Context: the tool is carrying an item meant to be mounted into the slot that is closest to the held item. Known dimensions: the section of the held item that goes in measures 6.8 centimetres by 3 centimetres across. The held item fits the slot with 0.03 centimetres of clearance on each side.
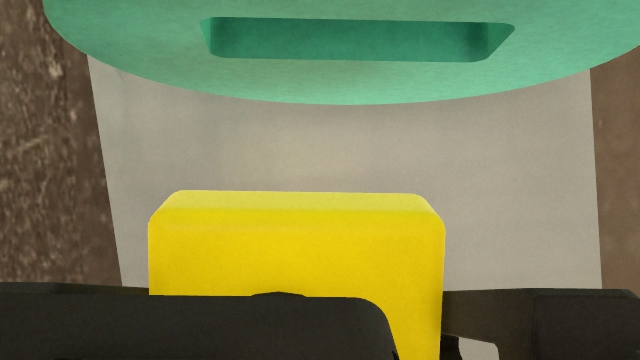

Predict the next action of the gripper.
Tilt the item's rear end 17° towards the camera, pivoting on its leading end. Shift the item 13.1 mm right and 11.5 mm towards the camera. Then push it straight in.
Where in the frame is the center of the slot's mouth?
(354, 41)
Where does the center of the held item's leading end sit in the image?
(298, 199)
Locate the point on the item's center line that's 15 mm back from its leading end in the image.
(297, 260)
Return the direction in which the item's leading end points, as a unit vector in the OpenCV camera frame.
[0.02, -0.99, -0.17]
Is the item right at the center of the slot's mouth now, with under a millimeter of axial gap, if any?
No
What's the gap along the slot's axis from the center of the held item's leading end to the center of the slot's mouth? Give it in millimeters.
35.7 mm
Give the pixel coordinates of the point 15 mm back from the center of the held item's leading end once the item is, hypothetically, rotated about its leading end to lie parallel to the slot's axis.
(297, 262)
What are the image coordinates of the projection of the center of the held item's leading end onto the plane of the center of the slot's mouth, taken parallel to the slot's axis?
(299, 55)
